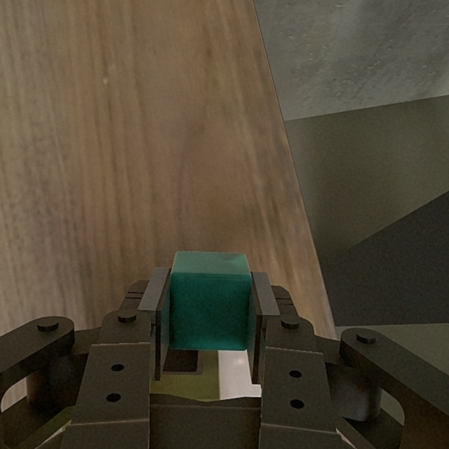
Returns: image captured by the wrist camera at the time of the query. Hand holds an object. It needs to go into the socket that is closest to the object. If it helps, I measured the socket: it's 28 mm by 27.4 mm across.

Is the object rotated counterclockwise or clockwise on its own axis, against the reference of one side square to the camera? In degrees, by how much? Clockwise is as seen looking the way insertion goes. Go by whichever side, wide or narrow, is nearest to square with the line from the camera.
Counterclockwise, 1°

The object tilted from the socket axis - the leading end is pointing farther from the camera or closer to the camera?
Farther

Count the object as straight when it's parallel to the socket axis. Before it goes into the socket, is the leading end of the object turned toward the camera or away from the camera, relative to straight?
away

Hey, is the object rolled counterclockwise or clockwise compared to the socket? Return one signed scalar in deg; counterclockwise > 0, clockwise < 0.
1

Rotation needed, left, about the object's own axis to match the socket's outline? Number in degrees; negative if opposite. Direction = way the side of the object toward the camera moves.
1

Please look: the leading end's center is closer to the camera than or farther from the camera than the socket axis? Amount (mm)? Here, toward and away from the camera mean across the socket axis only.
Farther, 0.8 mm

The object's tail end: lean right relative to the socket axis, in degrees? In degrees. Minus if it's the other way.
0

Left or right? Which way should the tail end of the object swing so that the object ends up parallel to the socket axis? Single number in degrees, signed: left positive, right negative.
0

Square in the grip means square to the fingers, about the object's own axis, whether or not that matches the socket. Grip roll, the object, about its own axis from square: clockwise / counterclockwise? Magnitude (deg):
Counterclockwise, 1°

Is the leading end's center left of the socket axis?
No
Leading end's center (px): (208, 333)
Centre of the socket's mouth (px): (158, 353)
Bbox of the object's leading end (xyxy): [168, 316, 247, 352]
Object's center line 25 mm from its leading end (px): (211, 267)
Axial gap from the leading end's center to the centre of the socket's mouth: 7.3 mm
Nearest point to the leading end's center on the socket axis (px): (159, 333)
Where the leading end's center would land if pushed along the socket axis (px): (207, 352)
